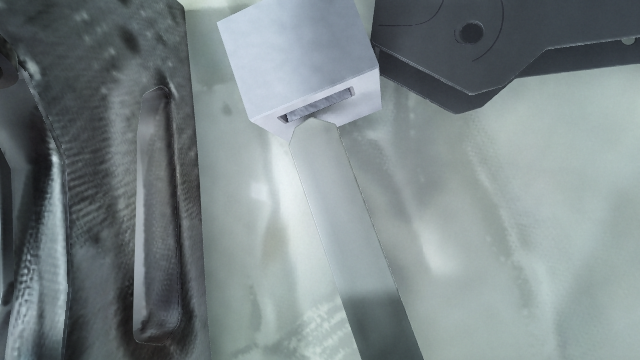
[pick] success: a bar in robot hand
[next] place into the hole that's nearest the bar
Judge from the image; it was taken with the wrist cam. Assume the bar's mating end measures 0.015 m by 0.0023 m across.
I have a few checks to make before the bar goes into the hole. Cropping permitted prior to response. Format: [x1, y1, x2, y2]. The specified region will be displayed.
[160, 70, 450, 360]
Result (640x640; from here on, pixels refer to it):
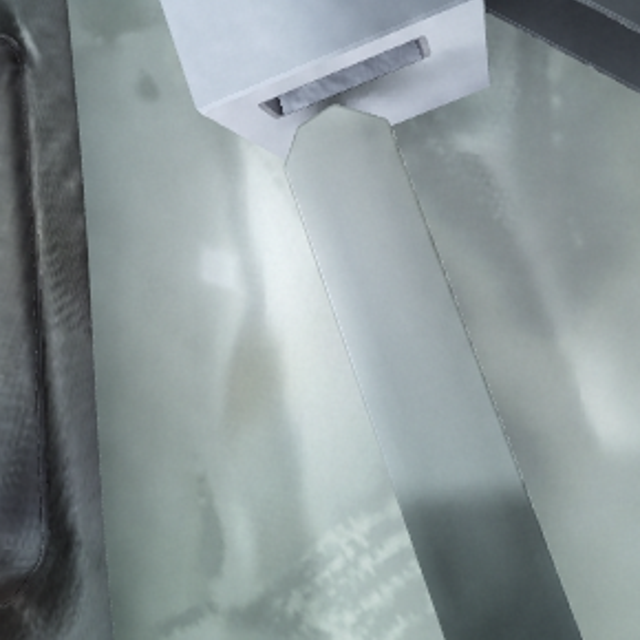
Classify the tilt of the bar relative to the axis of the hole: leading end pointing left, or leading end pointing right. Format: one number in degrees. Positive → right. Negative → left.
0
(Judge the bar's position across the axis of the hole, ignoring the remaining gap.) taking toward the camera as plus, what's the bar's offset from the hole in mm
-4 mm
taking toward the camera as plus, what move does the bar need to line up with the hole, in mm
+4 mm
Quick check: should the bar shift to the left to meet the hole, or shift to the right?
It should shift to the right.
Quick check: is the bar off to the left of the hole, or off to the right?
It's off to the left.
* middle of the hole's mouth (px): x=346, y=79
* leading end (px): x=321, y=111
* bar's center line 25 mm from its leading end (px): x=385, y=291
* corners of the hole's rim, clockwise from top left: x=262, y=103, x=419, y=37, x=425, y=57, x=280, y=116
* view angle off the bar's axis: 72°
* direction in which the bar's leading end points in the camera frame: [-0.32, -0.93, 0.15]
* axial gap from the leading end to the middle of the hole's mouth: 2 mm
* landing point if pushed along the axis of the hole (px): x=317, y=99
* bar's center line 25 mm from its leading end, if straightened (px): x=386, y=291
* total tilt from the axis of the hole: 2°
